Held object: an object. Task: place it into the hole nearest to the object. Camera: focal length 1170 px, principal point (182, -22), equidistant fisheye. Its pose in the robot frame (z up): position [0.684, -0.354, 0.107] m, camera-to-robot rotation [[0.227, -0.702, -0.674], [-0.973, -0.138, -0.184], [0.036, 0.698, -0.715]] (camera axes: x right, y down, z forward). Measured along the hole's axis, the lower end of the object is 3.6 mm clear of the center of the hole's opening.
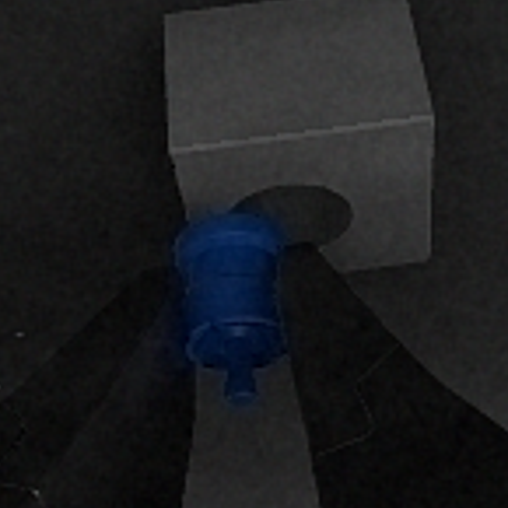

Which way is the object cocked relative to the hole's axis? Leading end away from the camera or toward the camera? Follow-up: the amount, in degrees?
away, 0.9°
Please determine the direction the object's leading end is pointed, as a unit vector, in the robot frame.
[-0.01, -0.01, -1.00]
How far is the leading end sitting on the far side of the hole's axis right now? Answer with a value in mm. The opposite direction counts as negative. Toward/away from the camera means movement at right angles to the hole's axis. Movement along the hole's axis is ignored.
-2
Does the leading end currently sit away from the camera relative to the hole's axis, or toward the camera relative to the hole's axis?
toward
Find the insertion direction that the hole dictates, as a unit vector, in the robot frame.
[0.00, 0.00, -1.00]
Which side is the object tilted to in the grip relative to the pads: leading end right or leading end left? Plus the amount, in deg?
0.0°
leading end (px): (231, 243)
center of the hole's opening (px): (288, 221)
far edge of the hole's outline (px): (290, 254)
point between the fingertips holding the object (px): (242, 273)
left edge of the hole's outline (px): (224, 227)
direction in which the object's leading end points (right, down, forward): [-0.03, -0.69, 0.73]
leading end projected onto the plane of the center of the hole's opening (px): (230, 219)
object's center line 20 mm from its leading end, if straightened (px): (242, 384)
